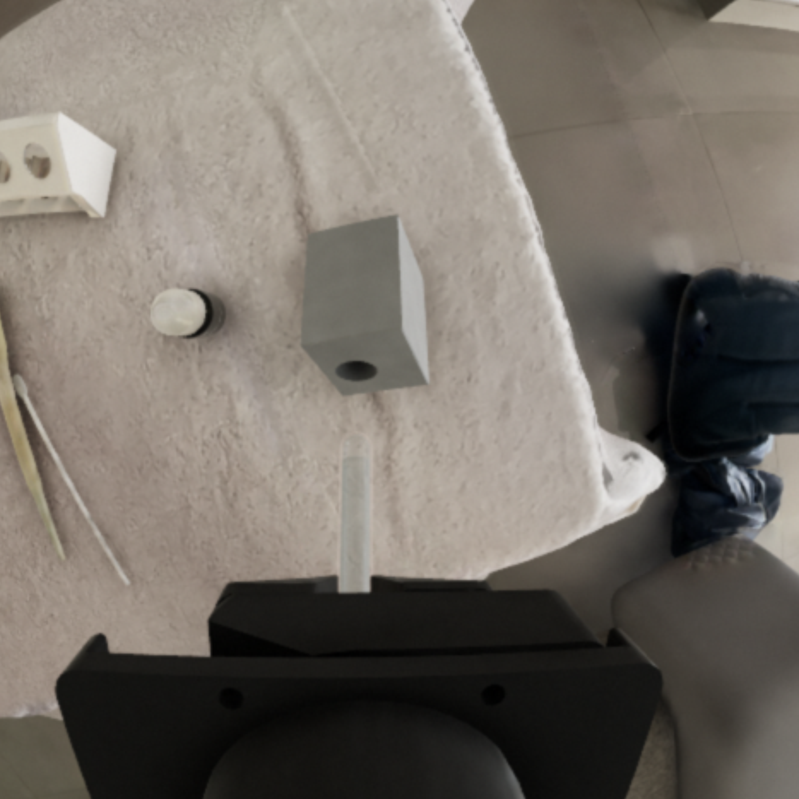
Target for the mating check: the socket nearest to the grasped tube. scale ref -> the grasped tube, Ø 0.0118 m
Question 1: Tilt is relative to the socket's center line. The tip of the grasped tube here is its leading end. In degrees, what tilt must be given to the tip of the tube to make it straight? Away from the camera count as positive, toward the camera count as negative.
-3.1°

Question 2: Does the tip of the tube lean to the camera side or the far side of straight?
It leans to the far side, by 3.1°.

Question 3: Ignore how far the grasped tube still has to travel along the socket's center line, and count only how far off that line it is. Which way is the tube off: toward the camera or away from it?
Away from the camera, 2 mm.

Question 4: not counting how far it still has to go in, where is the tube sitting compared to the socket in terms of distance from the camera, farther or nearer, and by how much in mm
farther, 2 mm
